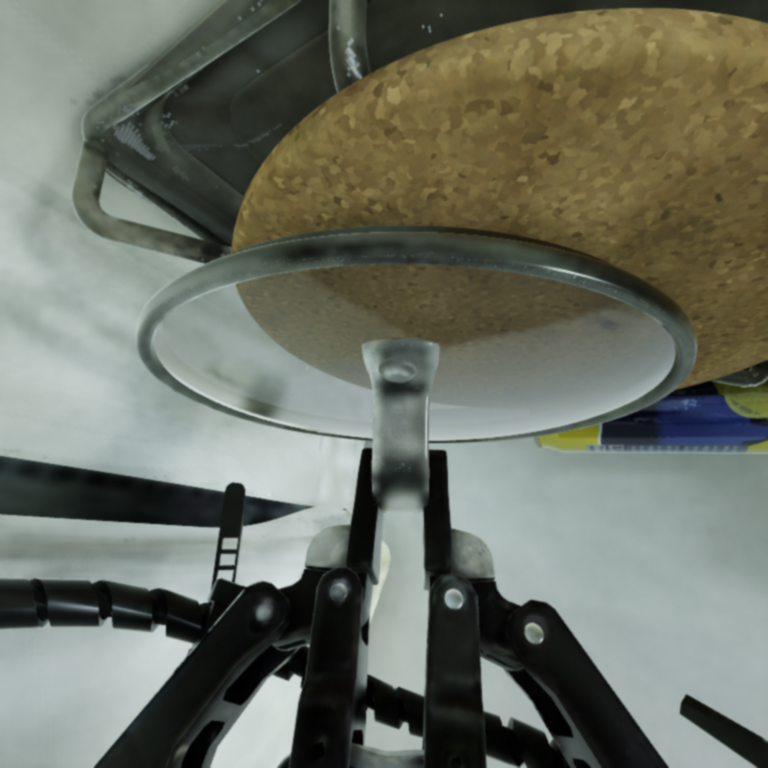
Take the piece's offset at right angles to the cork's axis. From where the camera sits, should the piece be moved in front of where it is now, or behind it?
in front
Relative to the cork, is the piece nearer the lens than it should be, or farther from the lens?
Farther
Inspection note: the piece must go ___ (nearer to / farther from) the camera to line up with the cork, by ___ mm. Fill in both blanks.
Nearer to, 6.7 mm
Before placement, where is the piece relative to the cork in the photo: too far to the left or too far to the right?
It's too far to the left.
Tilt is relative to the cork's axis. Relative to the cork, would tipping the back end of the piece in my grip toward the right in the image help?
No
